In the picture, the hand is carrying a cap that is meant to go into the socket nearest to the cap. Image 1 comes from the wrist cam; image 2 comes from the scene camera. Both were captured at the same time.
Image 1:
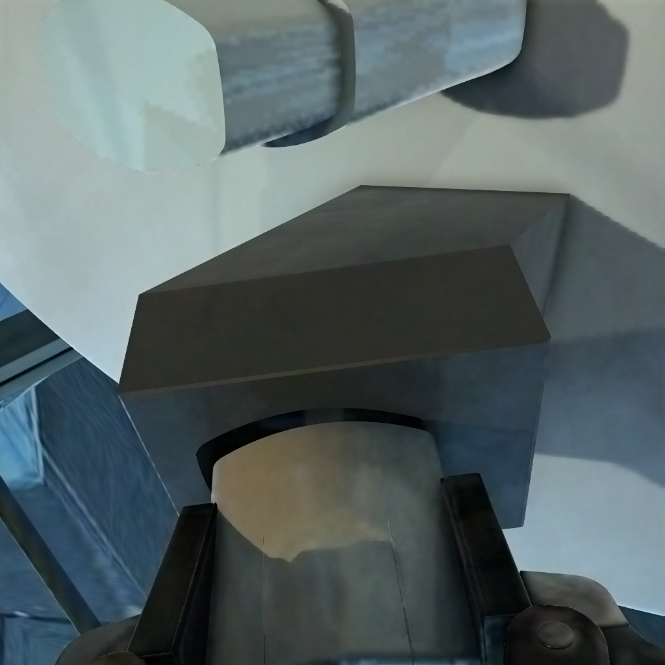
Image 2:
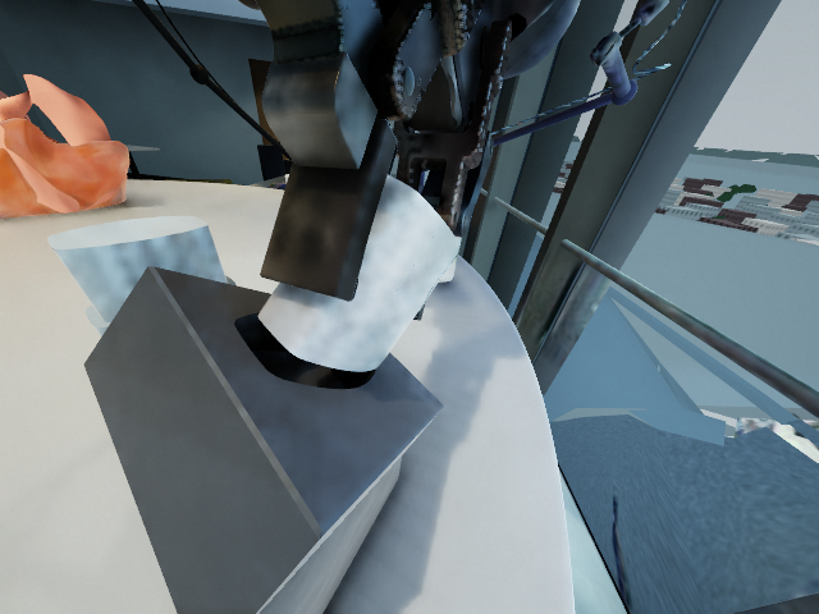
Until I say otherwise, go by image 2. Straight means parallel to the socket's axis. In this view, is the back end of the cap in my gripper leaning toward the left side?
Yes
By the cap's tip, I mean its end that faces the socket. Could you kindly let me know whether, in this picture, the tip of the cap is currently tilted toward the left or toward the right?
The tip is tilted toward the right.
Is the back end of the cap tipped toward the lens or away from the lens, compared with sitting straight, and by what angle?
Away from the lens, 2°
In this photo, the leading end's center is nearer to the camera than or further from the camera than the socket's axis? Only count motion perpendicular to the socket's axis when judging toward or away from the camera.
further
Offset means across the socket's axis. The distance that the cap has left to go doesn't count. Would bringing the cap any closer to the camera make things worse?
No
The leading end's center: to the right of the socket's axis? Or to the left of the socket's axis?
right
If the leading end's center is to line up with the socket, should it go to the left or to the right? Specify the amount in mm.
1.2 mm left
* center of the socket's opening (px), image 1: (316, 462)
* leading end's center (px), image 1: (327, 473)
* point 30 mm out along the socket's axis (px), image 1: (324, 602)
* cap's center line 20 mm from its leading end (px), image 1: (334, 560)
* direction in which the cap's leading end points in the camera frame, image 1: [-0.07, -0.63, 0.78]
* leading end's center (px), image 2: (332, 340)
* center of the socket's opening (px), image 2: (321, 347)
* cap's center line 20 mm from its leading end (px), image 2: (369, 286)
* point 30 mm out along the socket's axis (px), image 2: (382, 268)
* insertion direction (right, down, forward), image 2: [-0.62, 0.78, 0.10]
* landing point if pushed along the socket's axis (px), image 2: (326, 347)
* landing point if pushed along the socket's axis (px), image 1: (326, 461)
